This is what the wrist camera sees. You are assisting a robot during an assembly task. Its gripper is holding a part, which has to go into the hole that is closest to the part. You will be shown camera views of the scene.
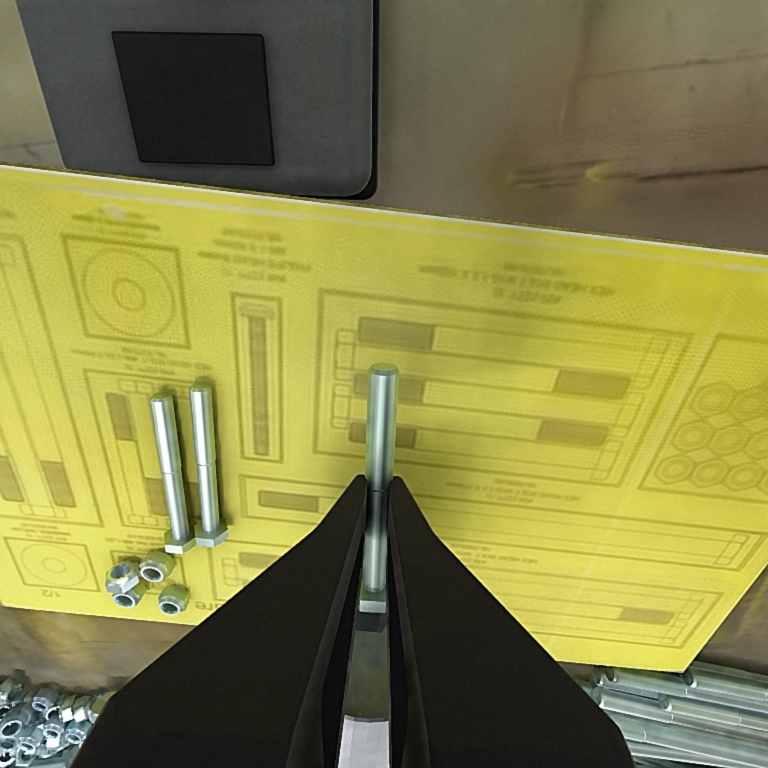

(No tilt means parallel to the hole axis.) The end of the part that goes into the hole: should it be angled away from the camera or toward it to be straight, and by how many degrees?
Away from the camera, 4.6°

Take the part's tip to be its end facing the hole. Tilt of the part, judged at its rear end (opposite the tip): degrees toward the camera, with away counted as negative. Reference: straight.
-4.6°

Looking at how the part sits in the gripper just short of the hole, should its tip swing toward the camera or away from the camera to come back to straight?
Its tip should swing 4.6° away from the camera.

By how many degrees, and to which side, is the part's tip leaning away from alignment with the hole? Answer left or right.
3.4 degrees, right

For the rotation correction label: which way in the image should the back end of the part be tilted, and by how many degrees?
Right, 3.4°
